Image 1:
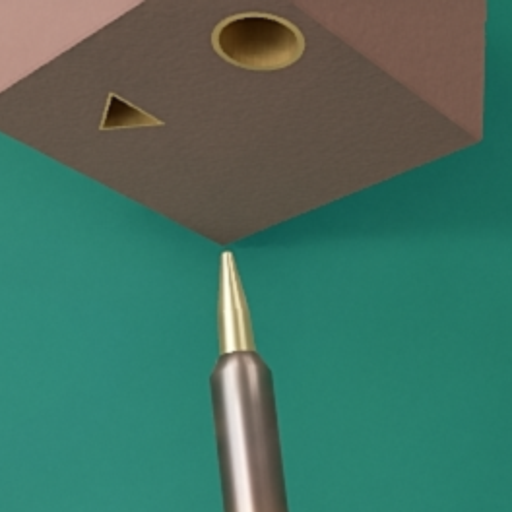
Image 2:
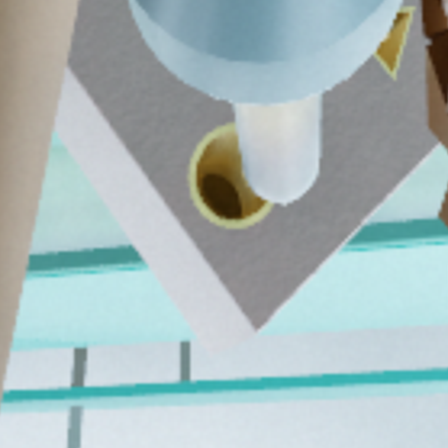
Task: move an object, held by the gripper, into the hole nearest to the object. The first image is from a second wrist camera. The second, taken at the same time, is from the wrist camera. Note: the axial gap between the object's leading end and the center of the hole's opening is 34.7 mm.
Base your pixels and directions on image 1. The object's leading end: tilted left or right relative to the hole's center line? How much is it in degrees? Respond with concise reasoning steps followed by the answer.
Leading end at (226, 251)
20 mm back along its center line: (243, 405)
If it were straight, that would be at (214, 402)
The difference has a component of 29.6 px right
At about 8.24 px/mm, that's 29.6 / 8.24 = 3.6 mm
Its rear end leans asin(3.6 / 20) = 10° that way, so its leading end points left
Answer: Left, 10 degrees
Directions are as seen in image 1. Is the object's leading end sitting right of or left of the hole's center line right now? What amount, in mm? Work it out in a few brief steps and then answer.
Leading end at (226, 251), hole at (258, 42)
Gap along the axis ≈ 34.7 mm
Pushed straight in, it lands at (245, 7)
Its miss has a component of 15.5 px left
Scale that way ≈ 7.51 px/mm
Offset = 15.5 / 7.51 = 2.1 mm
Answer: Left, 2.1 mm
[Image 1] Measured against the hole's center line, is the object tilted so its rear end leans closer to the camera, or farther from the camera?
Farther
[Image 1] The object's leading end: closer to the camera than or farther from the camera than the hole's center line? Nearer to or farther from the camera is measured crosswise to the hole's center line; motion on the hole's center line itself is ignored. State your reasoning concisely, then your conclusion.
Leading end at (226, 251), hole at (258, 42)
Gap along the axis ≈ 34.7 mm
Pushed straight in, it lands at (245, 7)
Its miss has a component of 34.1 px closer to the camera
Scale that way ≈ 4.71 px/mm
Offset = 34.1 / 4.71 = 7.2 mm
Answer: Closer
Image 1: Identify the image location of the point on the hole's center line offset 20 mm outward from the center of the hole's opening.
(248, 175)
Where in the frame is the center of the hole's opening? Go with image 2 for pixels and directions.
(235, 174)
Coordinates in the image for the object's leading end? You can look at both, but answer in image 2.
(283, 198)
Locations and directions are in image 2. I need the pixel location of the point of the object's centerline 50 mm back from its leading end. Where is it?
(274, 52)
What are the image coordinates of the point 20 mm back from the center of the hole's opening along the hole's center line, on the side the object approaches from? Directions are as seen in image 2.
(256, 148)
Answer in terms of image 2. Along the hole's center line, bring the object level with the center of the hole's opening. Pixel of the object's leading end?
(242, 237)
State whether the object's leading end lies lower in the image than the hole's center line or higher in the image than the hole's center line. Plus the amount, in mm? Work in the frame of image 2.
Lower, 7.4 mm
